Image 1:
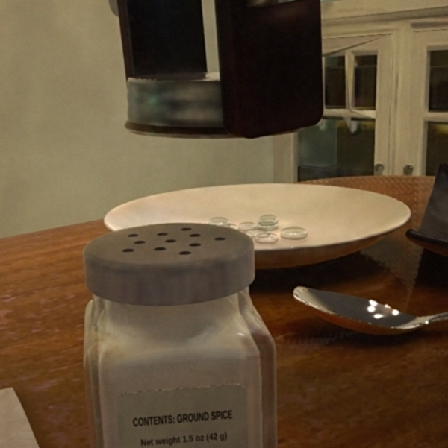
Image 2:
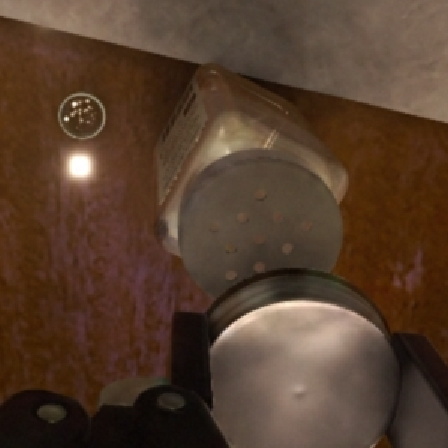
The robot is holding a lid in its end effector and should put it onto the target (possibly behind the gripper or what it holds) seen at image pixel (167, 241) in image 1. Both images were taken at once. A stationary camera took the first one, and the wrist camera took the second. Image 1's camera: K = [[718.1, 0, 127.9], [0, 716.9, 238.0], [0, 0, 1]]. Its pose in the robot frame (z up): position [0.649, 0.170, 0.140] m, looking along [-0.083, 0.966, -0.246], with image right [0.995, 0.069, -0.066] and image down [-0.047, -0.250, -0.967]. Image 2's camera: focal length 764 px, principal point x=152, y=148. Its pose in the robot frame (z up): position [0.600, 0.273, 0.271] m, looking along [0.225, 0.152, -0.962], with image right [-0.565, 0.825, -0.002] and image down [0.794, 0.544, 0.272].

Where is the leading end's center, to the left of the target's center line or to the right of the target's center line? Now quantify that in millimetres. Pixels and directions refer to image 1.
12.4 mm right
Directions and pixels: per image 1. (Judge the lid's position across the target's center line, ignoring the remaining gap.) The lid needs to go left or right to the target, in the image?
Left
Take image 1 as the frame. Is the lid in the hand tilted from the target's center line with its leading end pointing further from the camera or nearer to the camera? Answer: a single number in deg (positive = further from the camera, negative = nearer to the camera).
0
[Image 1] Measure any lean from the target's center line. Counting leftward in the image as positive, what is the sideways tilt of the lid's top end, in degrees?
-2°
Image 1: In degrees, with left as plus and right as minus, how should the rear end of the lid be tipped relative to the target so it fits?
+2°
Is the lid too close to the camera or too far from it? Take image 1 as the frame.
Too far
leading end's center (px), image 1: x=214, y=127
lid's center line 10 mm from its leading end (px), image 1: x=214, y=86
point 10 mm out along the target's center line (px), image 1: x=165, y=199
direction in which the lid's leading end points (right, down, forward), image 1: [0.02, 0.97, 0.26]
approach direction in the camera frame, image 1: [0.07, 0.97, 0.25]
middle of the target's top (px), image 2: x=261, y=237
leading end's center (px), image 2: x=290, y=356
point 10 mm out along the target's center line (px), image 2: x=267, y=254
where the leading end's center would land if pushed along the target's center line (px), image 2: x=273, y=303
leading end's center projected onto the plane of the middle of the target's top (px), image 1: x=217, y=225
